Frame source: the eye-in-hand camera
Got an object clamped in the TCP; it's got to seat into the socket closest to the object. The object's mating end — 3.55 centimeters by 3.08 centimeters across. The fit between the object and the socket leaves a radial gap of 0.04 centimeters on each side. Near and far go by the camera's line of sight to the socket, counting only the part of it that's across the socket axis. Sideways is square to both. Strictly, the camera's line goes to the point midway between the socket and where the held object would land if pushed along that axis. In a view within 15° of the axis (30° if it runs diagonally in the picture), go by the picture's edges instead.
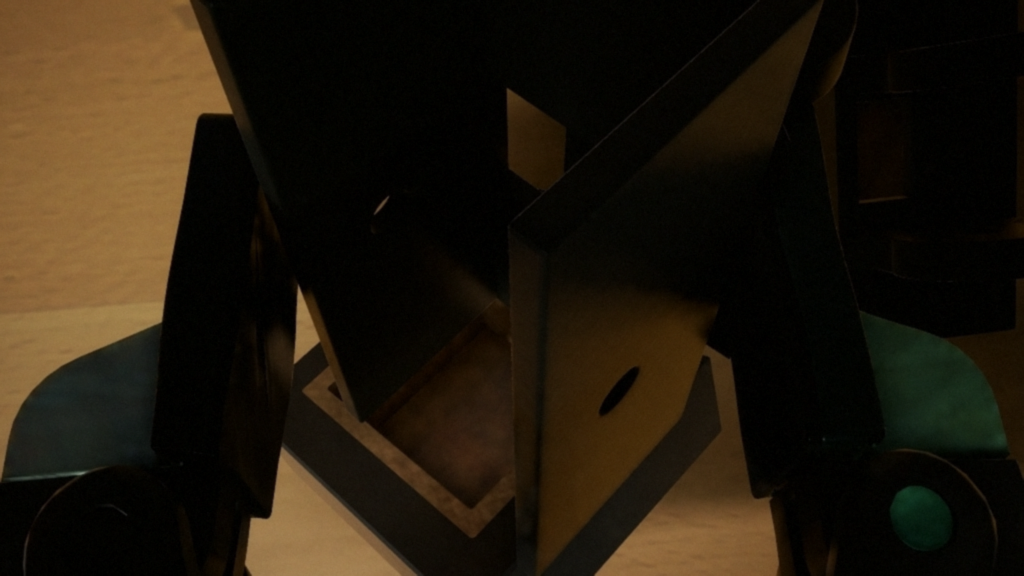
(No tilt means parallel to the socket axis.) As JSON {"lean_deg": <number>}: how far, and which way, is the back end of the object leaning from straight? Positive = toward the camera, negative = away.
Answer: {"lean_deg": 14}

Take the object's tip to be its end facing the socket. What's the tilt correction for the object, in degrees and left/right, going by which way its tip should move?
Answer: 8° right

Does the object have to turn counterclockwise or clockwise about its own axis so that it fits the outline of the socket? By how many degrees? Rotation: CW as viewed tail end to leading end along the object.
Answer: 1° clockwise

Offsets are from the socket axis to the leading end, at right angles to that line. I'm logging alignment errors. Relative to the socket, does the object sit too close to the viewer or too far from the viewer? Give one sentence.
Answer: It sits too close to the viewer.

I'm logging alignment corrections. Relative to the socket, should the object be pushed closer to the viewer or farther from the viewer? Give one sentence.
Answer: It should be pushed farther from the viewer.

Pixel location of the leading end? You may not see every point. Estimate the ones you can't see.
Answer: (513, 414)

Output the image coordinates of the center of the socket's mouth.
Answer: (465, 376)

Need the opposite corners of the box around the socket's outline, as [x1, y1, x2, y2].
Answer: [326, 266, 614, 510]

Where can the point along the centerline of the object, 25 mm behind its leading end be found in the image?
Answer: (510, 328)

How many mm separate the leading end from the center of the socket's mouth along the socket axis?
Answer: 10 mm

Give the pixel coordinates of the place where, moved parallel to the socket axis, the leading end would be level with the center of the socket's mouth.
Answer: (530, 451)

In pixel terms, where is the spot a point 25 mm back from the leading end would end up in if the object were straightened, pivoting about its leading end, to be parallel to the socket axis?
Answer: (463, 302)

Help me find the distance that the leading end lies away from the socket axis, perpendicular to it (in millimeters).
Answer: 19
